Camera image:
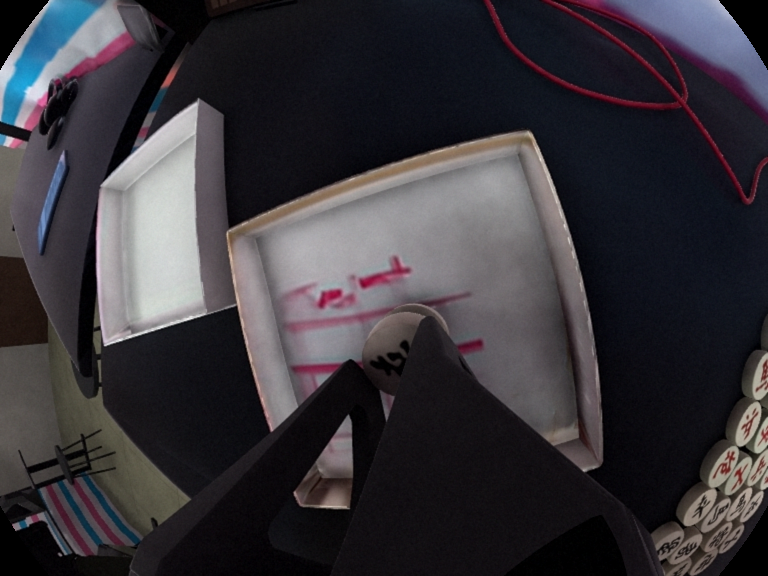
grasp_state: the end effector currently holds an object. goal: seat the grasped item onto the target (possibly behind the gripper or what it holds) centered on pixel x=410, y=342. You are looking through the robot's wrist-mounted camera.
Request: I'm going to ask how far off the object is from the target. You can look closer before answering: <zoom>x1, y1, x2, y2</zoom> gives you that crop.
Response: <zoom>350, 290, 480, 420</zoom>
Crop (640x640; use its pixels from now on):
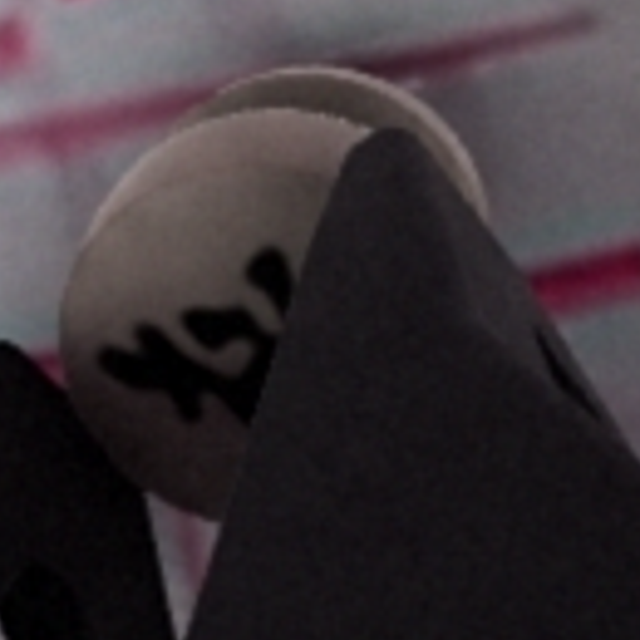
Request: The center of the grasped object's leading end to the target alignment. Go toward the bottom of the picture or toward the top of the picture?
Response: up
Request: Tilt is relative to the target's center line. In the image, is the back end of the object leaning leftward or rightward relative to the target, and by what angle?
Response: Rightward, 3°
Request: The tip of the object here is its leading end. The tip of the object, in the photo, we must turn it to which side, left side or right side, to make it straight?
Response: right
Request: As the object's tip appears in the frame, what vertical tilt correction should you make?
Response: Tip tilted down
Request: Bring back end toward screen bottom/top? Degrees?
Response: Toward screen top, 17°
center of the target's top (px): (299, 258)
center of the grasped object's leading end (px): (282, 288)
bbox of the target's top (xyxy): [120, 72, 485, 438]
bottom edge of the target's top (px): (296, 438)
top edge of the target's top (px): (300, 72)
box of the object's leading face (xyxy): [90, 104, 479, 451]
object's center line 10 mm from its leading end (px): (265, 362)
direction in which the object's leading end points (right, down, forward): [0.18, -0.27, 0.95]
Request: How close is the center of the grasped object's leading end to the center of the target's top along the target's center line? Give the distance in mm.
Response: Can't tell exactly from nearly end-on: roughly 0 to 8 mm. A look from the side would help.
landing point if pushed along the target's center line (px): (295, 274)
